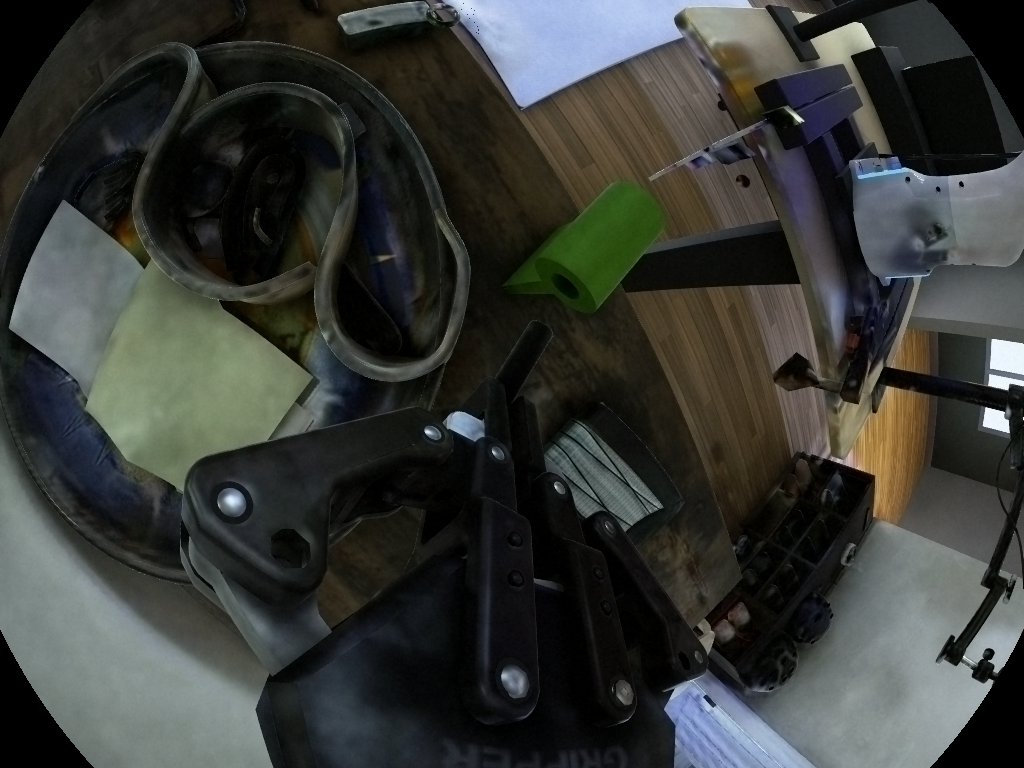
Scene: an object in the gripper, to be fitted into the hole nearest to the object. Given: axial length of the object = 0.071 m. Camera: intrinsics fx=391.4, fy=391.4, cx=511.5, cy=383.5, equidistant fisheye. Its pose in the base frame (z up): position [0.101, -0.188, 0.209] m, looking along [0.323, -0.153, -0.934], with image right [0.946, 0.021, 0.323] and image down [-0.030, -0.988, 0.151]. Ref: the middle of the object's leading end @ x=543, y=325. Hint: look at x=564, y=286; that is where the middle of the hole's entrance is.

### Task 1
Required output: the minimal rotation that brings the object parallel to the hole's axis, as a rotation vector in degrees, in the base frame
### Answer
[1, -1, -9]
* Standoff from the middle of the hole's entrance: 19.5 mm
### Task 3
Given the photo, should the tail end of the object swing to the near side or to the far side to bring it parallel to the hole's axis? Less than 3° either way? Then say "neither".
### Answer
neither
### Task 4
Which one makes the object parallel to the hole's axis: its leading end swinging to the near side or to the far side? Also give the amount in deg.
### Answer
1° to the far side
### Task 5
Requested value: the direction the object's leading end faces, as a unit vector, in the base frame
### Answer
[0.55, 0.84, -0.03]
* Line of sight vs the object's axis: 76°
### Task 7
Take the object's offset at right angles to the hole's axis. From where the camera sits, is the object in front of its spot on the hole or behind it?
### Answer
in front
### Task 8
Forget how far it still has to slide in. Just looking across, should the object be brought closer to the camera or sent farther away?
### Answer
farther away
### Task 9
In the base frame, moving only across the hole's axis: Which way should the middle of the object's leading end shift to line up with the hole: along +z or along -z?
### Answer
-z
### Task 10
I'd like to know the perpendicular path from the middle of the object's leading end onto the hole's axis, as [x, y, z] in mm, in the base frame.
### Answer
[-1.7, 1.6, -5.6]
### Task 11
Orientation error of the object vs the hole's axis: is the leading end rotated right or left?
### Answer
Left
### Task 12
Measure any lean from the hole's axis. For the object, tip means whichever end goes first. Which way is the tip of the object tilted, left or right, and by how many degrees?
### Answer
Left, 9 degrees
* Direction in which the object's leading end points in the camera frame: [0.53, -0.85, 0.07]
